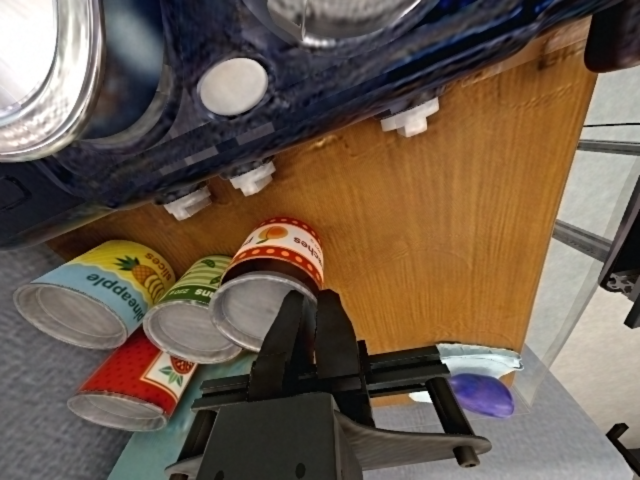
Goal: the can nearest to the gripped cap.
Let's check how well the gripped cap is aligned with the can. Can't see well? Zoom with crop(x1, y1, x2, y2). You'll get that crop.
crop(150, 200, 340, 390)
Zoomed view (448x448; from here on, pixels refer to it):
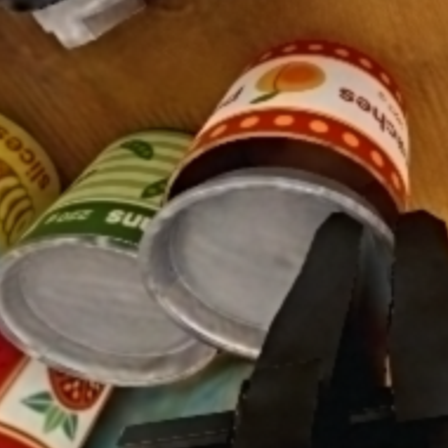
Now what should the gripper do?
Shift the gripped cap 1.5 mm left and 3.7 mm to the near side. Then guide it straight in.
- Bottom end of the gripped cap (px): (284,256)
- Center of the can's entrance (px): (286,232)
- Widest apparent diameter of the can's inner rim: 240 px
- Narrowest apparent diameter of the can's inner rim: 167 px
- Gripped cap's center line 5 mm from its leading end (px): (280,272)
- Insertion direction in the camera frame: [0.02, -0.50, 0.87]
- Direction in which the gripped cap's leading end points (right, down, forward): [0.01, -0.49, 0.87]
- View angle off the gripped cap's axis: 50°
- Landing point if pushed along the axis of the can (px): (288,242)
